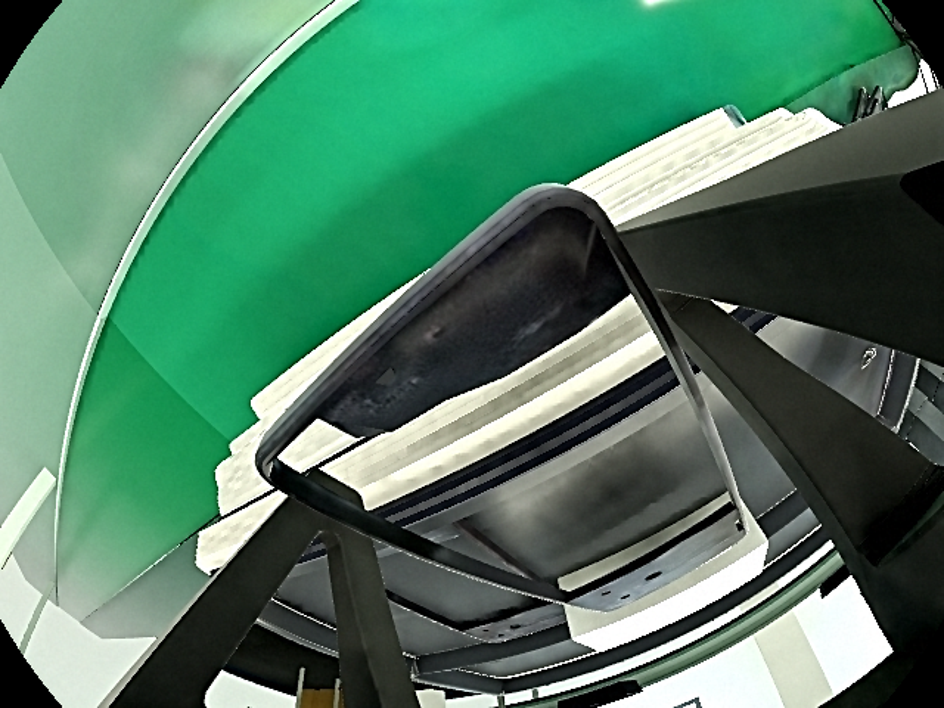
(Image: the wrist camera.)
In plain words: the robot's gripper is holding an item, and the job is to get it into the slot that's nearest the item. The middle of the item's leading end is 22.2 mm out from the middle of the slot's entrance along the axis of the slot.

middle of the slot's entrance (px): (670, 575)
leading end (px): (676, 573)
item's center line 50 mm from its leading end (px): (644, 554)
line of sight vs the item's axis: 17 degrees
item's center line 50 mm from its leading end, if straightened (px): (660, 535)
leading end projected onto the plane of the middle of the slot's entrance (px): (680, 585)
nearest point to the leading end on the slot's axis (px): (664, 563)

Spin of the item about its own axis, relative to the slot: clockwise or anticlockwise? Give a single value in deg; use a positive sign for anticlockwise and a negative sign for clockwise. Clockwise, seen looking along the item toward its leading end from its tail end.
-1

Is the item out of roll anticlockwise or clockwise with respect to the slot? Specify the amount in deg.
clockwise, 1 degree

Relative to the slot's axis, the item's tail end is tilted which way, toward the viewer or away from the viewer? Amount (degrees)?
toward, 4 degrees

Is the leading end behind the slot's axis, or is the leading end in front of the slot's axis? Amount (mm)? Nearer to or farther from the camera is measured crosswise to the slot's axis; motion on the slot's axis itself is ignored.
in front, 8.1 mm

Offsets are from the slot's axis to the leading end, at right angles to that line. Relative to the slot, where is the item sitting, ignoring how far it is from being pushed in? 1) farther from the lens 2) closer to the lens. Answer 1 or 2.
2
